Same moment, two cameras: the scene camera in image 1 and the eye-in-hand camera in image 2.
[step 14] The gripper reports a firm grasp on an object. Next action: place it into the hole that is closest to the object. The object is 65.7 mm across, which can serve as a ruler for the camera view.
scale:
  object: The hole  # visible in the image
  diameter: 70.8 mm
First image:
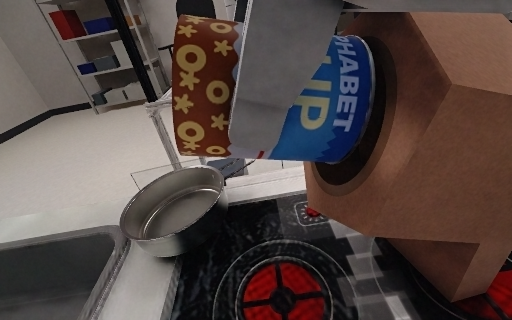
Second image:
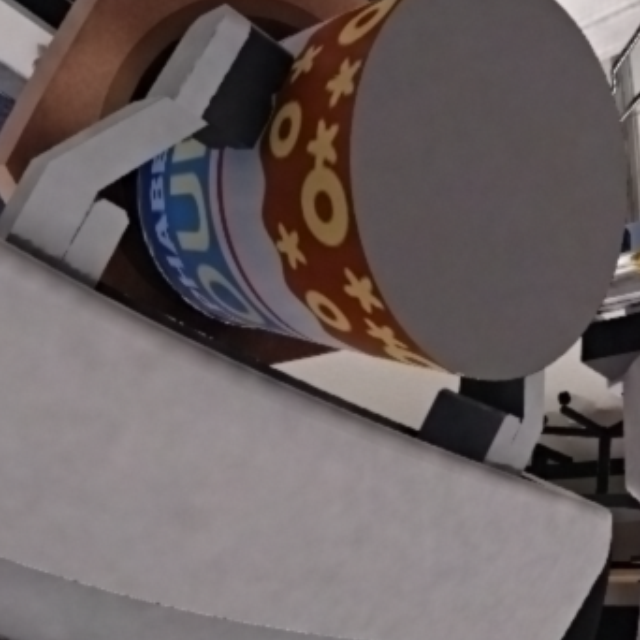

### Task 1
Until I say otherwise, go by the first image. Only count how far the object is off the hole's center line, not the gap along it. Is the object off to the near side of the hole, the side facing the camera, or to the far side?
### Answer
far

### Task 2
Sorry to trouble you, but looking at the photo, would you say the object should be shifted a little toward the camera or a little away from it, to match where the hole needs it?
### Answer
toward

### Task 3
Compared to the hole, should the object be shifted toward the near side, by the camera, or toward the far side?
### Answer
Toward the near side, 2.5 mm.

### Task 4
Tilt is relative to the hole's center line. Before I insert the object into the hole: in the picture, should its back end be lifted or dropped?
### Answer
Lifted

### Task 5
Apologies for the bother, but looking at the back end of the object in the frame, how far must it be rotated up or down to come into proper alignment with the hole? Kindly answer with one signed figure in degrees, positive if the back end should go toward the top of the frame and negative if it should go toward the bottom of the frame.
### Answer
+4°

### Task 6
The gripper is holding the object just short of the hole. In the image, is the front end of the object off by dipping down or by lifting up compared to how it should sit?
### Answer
up

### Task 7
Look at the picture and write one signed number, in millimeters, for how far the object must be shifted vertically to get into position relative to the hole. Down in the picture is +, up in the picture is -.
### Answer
+8.3 mm

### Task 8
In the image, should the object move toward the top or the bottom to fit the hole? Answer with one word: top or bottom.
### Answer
bottom

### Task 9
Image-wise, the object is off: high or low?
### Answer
High
